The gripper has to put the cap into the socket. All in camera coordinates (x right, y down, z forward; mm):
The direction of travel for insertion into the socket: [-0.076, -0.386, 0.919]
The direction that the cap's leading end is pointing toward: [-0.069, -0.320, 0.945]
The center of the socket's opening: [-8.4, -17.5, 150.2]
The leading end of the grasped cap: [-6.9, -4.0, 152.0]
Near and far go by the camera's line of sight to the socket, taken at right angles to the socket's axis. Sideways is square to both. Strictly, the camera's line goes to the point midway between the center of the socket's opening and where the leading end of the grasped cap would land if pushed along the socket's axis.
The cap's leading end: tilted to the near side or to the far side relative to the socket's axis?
Far side
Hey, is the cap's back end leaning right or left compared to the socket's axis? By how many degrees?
0°
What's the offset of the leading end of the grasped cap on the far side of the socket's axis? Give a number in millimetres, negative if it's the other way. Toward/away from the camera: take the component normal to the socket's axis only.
+13
